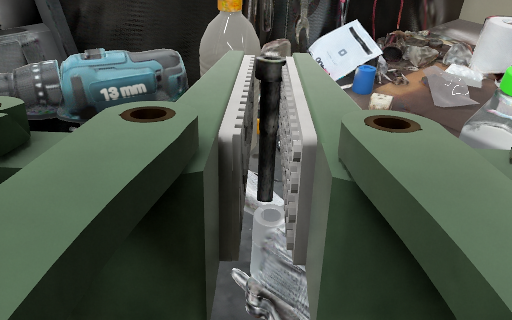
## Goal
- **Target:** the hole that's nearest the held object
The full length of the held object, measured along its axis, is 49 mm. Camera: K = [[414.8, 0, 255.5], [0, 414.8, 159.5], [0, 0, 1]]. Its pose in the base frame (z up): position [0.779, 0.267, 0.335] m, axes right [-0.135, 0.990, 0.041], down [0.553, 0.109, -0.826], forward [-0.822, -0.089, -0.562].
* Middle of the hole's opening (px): [271, 214]
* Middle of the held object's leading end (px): [264, 200]
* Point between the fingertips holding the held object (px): [266, 94]
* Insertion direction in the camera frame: [-0.04, 0.83, 0.56]
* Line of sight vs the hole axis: 48°
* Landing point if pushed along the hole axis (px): [264, 208]
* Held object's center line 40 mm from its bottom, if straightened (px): [272, 92]

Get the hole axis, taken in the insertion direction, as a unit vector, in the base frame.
[0.00, 0.00, -1.00]

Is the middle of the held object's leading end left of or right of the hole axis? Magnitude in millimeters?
Left, 2.5 mm

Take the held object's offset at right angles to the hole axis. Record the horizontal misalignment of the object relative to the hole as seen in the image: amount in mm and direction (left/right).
2.5 mm left

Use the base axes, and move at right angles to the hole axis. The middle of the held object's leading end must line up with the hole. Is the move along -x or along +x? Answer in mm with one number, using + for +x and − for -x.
2.6

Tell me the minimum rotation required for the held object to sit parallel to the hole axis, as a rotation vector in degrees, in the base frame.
[-1, 4, 0]

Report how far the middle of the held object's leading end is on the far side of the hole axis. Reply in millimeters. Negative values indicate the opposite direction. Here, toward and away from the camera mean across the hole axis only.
2.7

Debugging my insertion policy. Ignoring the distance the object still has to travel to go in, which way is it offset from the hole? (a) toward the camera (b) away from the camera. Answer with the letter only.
b

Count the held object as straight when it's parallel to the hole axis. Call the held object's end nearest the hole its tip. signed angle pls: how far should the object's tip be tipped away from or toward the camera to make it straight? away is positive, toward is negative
+4°

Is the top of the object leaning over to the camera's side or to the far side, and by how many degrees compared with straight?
To the far side, 4 degrees.

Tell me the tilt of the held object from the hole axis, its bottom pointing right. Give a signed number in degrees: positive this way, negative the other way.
1

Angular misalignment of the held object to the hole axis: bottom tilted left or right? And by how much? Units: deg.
Right, 1°
